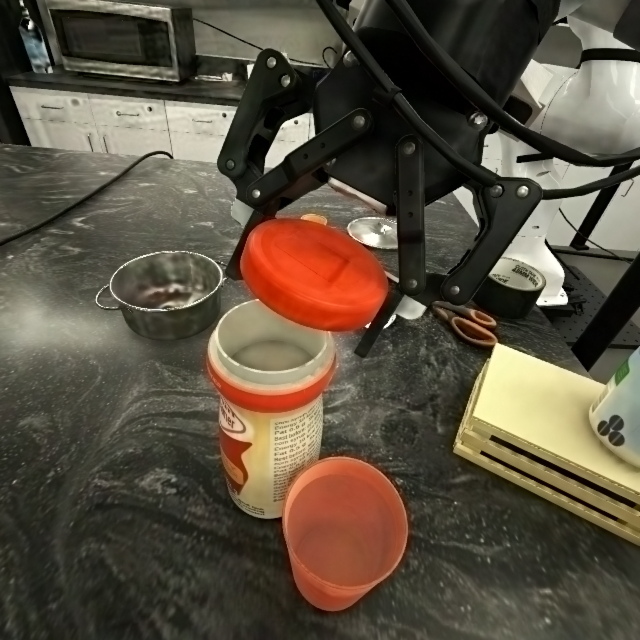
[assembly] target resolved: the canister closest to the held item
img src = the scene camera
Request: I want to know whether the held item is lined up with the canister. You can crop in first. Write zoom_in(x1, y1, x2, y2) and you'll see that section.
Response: zoom_in(170, 150, 500, 480)
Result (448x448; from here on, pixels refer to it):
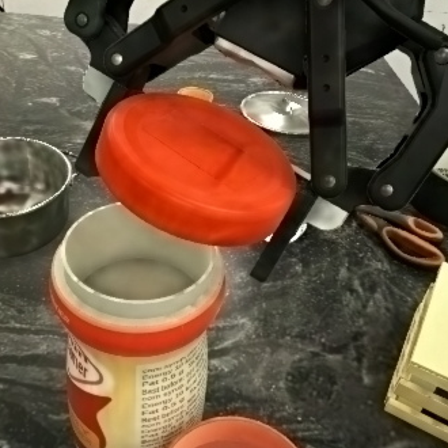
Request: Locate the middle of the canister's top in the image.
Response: (139, 246)
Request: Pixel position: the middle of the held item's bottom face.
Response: (193, 175)
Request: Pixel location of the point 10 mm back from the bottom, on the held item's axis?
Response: (202, 154)
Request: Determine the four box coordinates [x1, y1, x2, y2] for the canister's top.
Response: [62, 200, 215, 303]
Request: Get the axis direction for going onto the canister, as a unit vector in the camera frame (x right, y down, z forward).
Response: [-0.09, 0.77, 0.63]
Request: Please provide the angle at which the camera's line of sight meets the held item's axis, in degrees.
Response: 57°
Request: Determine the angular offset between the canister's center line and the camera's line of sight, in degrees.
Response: 48°
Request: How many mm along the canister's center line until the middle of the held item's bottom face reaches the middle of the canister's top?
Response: 37.9 mm
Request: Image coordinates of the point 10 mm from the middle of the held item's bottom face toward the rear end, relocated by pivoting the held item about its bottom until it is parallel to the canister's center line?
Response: (195, 152)
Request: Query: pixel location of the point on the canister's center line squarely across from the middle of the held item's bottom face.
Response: (141, 170)
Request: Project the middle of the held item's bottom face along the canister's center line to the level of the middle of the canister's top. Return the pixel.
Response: (186, 250)
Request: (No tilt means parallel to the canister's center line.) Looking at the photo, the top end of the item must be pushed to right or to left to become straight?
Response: left
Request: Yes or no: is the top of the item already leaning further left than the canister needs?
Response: no
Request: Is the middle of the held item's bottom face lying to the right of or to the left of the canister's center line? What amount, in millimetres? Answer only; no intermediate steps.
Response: right, 19.7 mm
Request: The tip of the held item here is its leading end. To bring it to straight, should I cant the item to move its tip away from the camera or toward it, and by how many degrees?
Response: Tip toward the camera, 2°
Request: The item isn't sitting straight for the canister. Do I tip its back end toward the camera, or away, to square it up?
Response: Away
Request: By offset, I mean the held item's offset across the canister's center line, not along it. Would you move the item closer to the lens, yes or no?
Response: No
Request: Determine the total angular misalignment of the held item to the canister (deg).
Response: 15°
